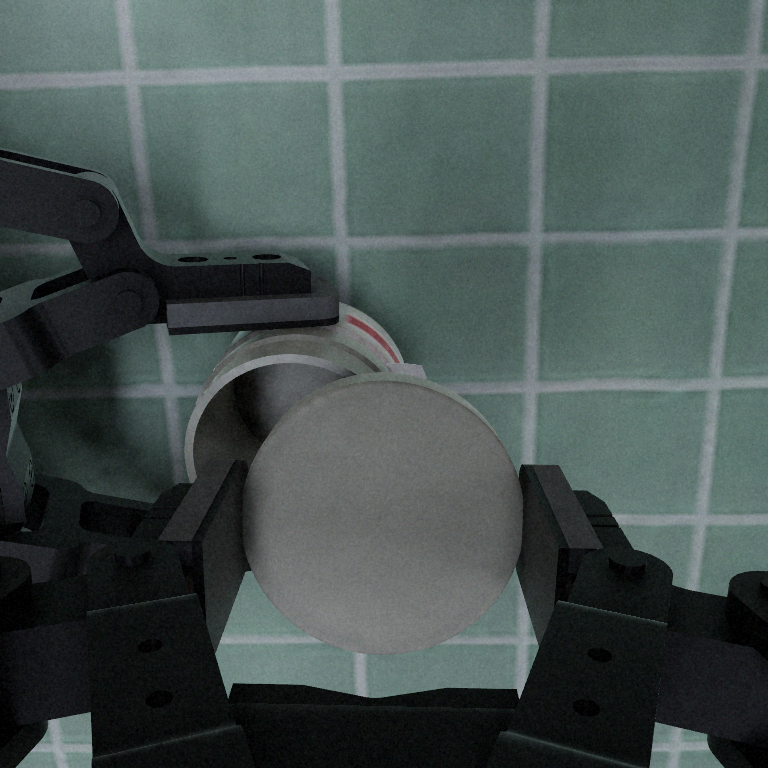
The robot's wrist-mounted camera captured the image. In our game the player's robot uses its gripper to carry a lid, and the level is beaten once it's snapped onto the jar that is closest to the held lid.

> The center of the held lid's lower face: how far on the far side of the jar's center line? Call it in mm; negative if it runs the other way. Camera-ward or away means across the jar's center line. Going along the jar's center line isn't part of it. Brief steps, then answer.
Leading end at (383, 504), jar at (294, 459)
Gap along the axis ≈ 9.3 mm
Pushed straight on, it lands at (384, 483)
Its miss has a component of 9.2 px to the far side
Scale that way ≈ 4.34 px/mm
Offset = 9.2 / 4.34 = 2.1 mm
Final answer: +2.1
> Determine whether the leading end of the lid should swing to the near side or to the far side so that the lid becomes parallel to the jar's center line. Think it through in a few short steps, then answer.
Leading end at (383, 504)
10 mm back along its center line: (382, 520)
If it were straight, that would be at (381, 529)
The difference has a component of 8.8 px to the near side
At about 4.75 px/mm, that's 8.8 / 4.75 = 1.9 mm
Its tail end leans asin(1.9 / 10) = 11° that way, so its leading end points to the far side
Final answer: Near side
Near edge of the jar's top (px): (309, 354)
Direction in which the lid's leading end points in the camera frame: [0.01, -0.15, 0.99]
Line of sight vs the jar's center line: 26 degrees
